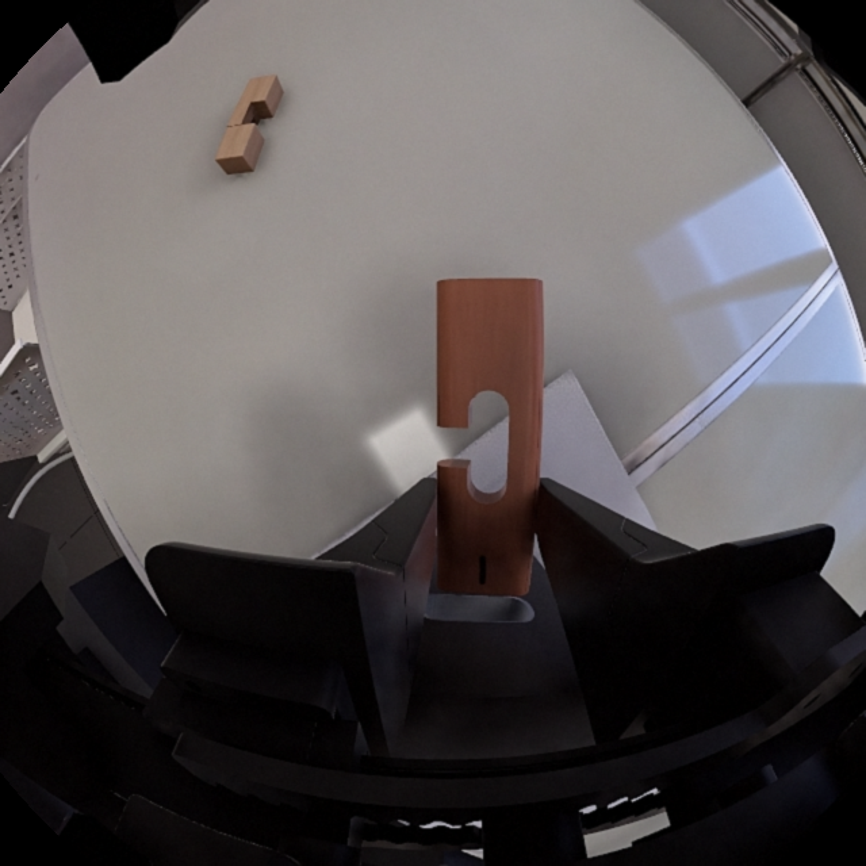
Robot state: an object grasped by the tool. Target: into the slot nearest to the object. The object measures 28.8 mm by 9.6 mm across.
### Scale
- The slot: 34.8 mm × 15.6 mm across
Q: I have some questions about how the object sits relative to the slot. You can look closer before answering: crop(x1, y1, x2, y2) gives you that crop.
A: crop(170, 180, 690, 700)
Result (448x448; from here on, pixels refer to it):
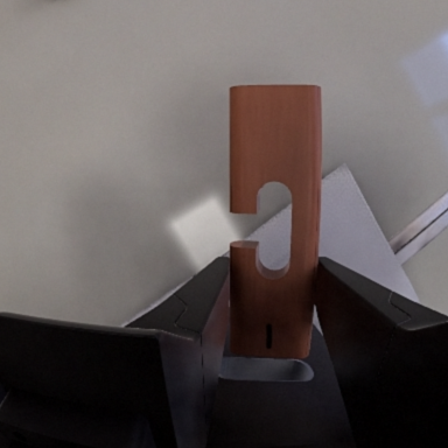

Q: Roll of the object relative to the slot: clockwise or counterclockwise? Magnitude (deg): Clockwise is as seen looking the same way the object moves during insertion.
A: clockwise, 14°

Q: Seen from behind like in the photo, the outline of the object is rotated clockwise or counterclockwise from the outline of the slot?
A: clockwise

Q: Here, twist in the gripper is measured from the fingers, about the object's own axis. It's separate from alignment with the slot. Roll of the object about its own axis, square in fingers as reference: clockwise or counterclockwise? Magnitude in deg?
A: clockwise, 11°

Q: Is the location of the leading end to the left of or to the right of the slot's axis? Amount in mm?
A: right, 0.7 mm

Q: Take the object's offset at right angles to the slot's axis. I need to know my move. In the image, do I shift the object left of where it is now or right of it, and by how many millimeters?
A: Left of it, 0.7 mm

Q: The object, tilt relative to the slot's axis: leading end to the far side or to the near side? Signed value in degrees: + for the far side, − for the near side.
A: 6

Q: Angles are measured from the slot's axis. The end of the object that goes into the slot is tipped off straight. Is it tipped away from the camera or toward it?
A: away

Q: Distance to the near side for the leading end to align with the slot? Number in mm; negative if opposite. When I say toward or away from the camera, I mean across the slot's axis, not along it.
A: -0.5

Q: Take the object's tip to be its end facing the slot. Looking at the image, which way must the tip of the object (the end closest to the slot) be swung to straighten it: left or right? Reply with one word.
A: left
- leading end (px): (269, 350)
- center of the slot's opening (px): (263, 369)
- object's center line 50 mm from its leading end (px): (274, 211)
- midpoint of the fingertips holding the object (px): (266, 272)
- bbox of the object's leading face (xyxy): [229, 341, 309, 359]
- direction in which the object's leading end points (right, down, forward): [0.00, 0.99, 0.16]
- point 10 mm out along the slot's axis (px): (268, 345)
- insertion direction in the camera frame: [-0.11, 0.99, 0.08]
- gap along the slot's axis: 8.6 mm
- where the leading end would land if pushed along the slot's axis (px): (265, 370)
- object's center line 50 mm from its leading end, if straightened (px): (289, 211)
